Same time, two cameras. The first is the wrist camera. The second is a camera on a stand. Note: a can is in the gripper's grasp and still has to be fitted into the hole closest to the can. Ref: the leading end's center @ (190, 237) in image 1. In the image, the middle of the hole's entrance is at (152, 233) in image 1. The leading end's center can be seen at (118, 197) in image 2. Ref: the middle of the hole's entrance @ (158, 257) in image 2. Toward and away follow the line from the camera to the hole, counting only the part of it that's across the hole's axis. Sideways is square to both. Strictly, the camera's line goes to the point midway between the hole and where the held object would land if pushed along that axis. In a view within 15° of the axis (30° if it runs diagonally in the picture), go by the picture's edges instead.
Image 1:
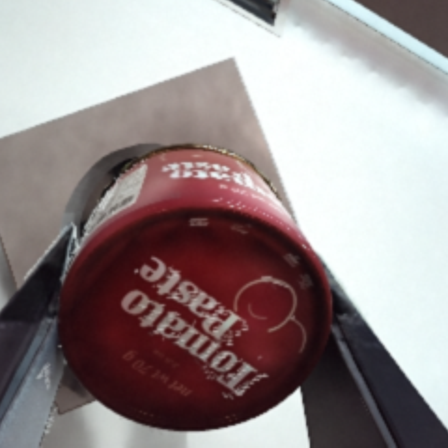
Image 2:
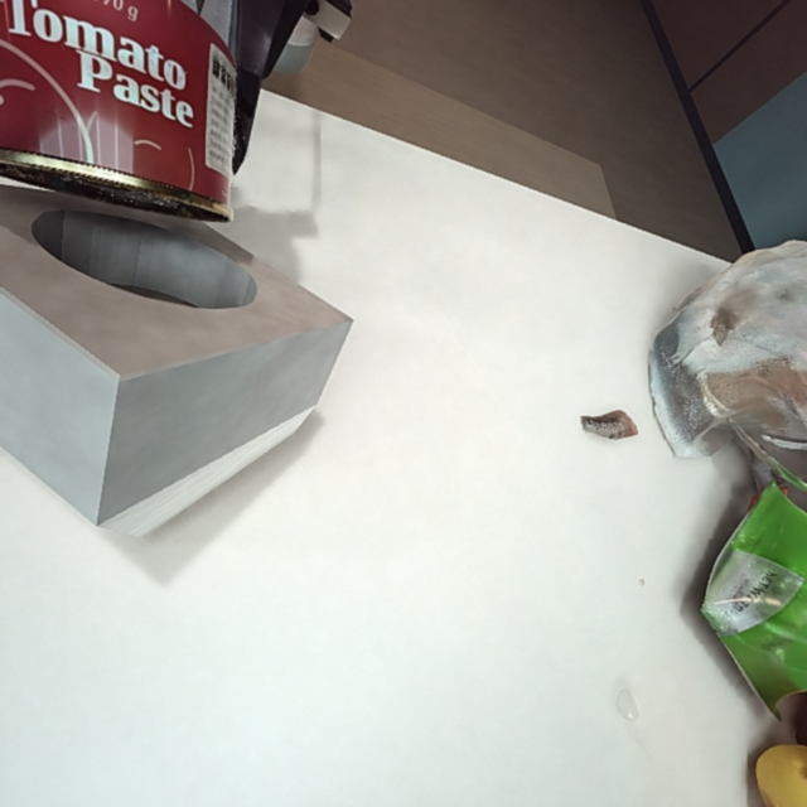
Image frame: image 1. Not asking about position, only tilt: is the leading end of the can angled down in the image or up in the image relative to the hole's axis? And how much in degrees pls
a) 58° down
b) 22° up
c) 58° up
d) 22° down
b
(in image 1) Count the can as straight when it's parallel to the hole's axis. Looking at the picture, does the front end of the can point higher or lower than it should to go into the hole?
higher
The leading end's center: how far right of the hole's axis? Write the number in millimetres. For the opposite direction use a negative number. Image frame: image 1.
11.5
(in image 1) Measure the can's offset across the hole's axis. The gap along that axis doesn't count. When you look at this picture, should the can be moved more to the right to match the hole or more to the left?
left
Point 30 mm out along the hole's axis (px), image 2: (178, 149)
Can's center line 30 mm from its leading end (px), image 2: (115, 61)
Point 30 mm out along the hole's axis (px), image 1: (143, 240)
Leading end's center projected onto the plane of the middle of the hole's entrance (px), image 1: (189, 234)
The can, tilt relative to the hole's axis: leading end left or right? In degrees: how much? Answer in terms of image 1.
Left, 1°
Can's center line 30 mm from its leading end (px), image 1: (195, 302)
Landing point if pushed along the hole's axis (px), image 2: (112, 249)
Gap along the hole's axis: 13.9 mm
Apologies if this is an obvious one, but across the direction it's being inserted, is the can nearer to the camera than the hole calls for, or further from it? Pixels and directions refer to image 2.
nearer
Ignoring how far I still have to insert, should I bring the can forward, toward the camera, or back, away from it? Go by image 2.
I should bring it back.
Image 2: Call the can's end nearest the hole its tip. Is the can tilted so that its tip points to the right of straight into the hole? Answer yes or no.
yes
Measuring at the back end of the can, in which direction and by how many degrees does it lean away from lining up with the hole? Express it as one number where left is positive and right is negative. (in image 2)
+8°
